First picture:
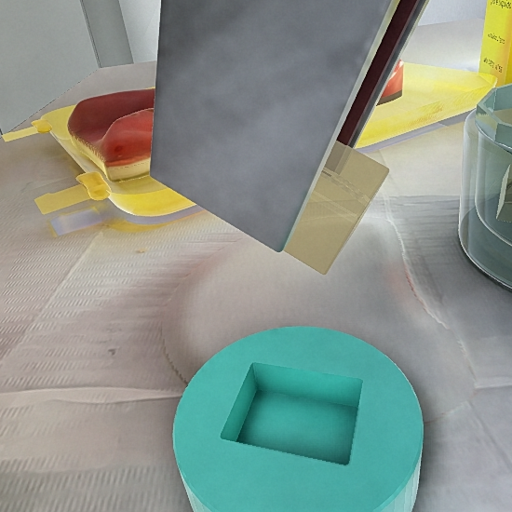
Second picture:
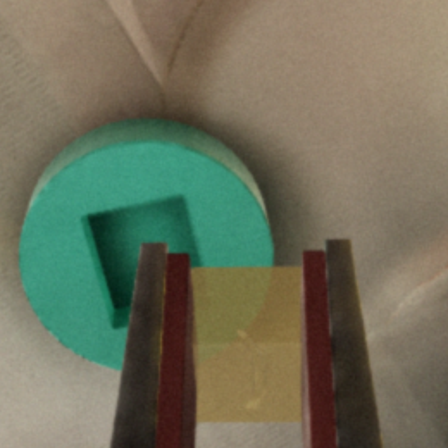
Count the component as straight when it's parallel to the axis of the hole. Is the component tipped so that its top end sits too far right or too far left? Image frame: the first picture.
right
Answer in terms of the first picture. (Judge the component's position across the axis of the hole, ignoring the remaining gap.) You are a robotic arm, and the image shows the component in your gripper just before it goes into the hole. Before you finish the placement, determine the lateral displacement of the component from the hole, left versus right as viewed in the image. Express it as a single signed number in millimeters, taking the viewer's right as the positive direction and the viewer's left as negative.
+3.1 mm
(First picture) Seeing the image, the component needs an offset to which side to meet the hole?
The left
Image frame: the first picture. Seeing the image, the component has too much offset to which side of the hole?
The right
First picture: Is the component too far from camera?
Yes
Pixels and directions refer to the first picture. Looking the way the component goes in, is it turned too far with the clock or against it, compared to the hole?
With it
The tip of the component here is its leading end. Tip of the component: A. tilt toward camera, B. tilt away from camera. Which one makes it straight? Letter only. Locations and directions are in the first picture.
A
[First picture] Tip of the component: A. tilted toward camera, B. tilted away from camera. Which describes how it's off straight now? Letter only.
B
